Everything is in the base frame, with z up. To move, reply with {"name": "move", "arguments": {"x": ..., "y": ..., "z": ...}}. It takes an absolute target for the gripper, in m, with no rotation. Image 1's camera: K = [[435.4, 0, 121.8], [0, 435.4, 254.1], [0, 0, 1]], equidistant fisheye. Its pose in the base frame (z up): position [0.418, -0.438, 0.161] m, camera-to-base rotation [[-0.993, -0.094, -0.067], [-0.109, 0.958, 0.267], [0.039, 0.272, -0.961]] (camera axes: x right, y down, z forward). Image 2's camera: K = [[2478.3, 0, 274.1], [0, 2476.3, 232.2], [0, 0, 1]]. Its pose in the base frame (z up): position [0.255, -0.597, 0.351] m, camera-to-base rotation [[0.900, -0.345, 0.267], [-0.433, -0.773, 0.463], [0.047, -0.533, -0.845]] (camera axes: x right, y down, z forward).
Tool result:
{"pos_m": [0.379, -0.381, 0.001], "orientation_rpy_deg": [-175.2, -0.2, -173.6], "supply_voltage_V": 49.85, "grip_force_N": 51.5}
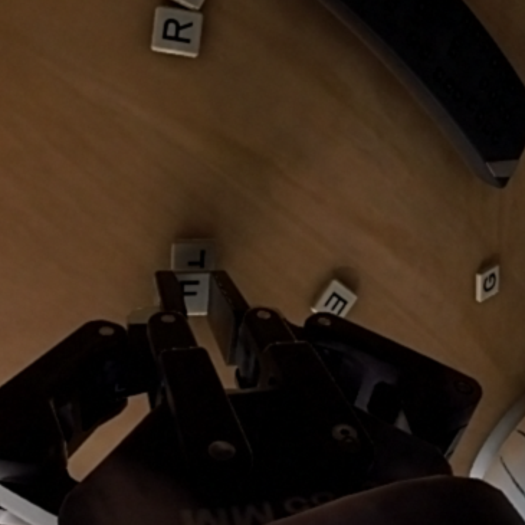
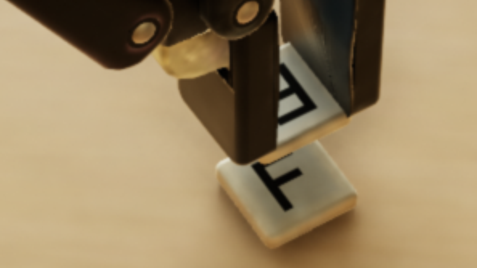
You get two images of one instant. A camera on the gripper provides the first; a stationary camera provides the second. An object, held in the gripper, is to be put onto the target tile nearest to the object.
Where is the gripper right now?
[0.379, -0.381, 0.001]
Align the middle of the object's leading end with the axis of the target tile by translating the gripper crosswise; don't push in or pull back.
{"name": "move", "arguments": {"x": 0.376, "y": -0.391, "z": 0.001}}
